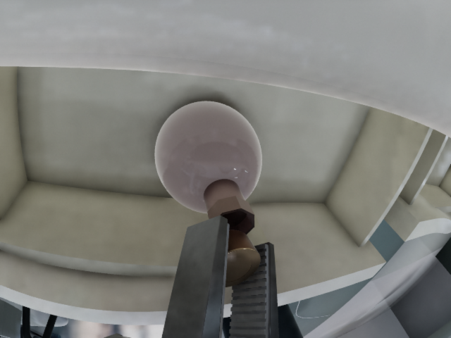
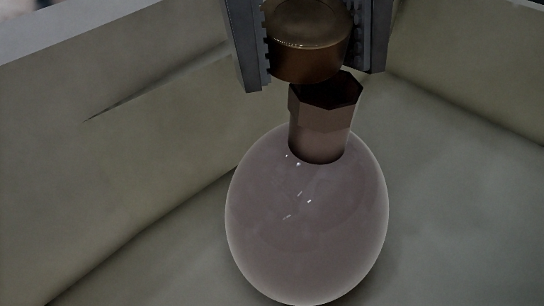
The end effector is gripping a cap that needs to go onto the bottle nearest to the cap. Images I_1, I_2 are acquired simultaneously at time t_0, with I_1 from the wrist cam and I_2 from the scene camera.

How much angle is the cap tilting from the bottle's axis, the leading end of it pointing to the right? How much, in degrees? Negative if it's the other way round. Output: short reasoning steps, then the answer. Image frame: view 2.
Leading end at (300, 54)
10 mm back along its center line: (303, 28)
If it were straight, that would be at (302, 26)
The difference has a component of 1.0 px to the right
At about 3.2 px/mm, that's 1.0 / 3.2 = 0.3 mm
Its tail end leans asin(0.3 / 10) = 2° that way, so its leading end points to the left
So: -2
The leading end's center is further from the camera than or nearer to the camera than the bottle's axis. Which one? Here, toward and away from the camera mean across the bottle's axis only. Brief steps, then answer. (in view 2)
View 2: leading end at (300, 54), bottle at (326, 86)
View 1: leading end at (223, 250), bottle at (233, 226)
Let g be the gap along the axis, d the offset away from view 2's camera, and s the offset to the right in view 2
s ≈ -9.8 mm
In view 2 it looks 9.0 mm out along the axis: 0.81 g + 0.58 d + 0.03 s = 9.0
In view 1 it looks -9.1 mm across the axis (right is positive): -0.99 d - 0.12 s = -9.1
Solving: g = 4.0 mm, d = 10.4 mm
So: Further
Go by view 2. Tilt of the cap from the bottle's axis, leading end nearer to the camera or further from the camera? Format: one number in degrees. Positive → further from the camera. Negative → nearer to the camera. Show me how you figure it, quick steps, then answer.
If it were straight, the cap would be seen about 59° from end-on
It's seen about 51° from end-on
Its tail end leans 59 - 51 = 8° nearer to the camera, so its leading end points further from the camera
So: 8
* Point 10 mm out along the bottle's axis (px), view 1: (238, 240)
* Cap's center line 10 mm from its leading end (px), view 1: (230, 263)
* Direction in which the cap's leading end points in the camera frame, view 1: [-0.34, -0.43, 0.84]
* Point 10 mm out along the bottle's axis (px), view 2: (331, 58)
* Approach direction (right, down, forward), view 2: [-0.01, 0.67, 0.75]
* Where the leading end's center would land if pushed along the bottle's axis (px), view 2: (299, 65)
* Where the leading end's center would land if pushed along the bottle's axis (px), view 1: (222, 244)
